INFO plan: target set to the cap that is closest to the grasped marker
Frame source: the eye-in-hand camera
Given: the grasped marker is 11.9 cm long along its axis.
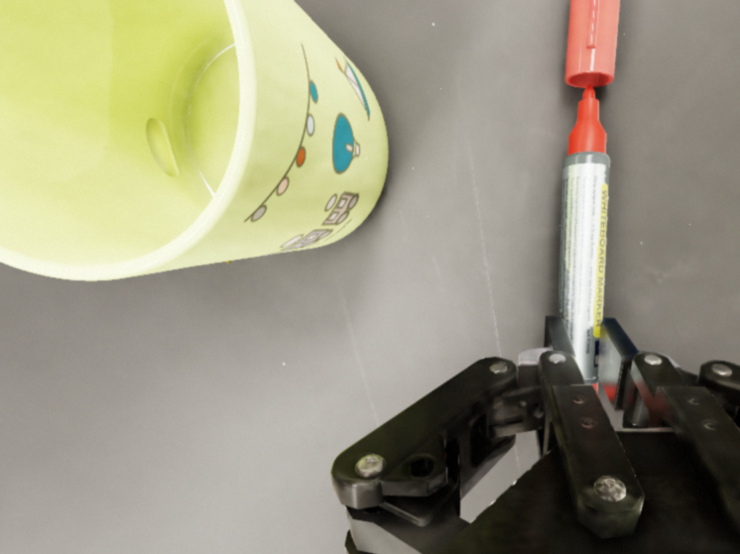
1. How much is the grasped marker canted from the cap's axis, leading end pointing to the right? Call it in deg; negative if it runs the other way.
-2

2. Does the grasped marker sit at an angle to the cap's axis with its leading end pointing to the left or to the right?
Left

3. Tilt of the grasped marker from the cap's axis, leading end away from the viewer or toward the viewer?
Away

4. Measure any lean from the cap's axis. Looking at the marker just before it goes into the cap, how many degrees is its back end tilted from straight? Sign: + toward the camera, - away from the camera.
+8°
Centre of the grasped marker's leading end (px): (589, 84)
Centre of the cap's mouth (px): (588, 80)
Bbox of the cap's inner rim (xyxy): [568, 73, 609, 86]
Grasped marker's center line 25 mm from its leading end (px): (586, 154)
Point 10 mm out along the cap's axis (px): (586, 110)
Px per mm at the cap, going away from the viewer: 0.9
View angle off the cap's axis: 73 degrees
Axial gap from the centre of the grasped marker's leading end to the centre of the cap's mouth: 2 mm
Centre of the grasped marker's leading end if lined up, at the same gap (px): (588, 85)
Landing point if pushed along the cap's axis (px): (589, 80)
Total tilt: 8 degrees
